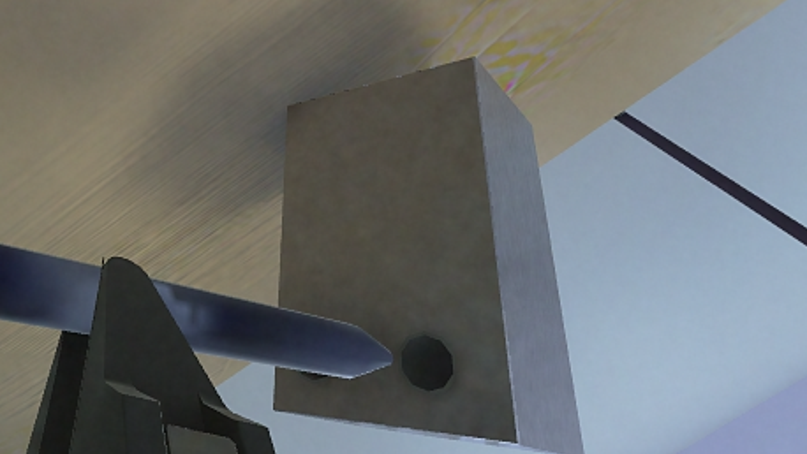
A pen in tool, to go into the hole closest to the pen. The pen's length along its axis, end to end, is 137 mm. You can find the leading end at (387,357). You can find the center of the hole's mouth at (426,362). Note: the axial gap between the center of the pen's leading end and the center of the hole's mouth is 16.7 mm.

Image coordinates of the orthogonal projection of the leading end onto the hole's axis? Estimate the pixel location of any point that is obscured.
(394,351)
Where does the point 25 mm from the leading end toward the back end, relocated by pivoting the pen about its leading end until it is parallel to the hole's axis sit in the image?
(329,338)
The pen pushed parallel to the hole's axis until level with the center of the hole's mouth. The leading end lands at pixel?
(419,368)
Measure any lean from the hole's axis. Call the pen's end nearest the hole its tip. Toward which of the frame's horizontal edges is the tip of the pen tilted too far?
Toward the top edge
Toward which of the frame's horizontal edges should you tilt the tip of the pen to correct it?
Toward the bottom edge
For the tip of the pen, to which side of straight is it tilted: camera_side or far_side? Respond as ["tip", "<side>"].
["tip", "camera_side"]
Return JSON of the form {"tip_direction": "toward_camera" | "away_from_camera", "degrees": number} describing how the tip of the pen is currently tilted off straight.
{"tip_direction": "toward_camera", "degrees": 11}
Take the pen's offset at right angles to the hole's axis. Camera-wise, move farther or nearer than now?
Nearer
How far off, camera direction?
1.4 mm too far from the camera.
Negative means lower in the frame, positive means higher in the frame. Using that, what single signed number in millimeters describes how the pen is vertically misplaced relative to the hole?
-1.9 mm
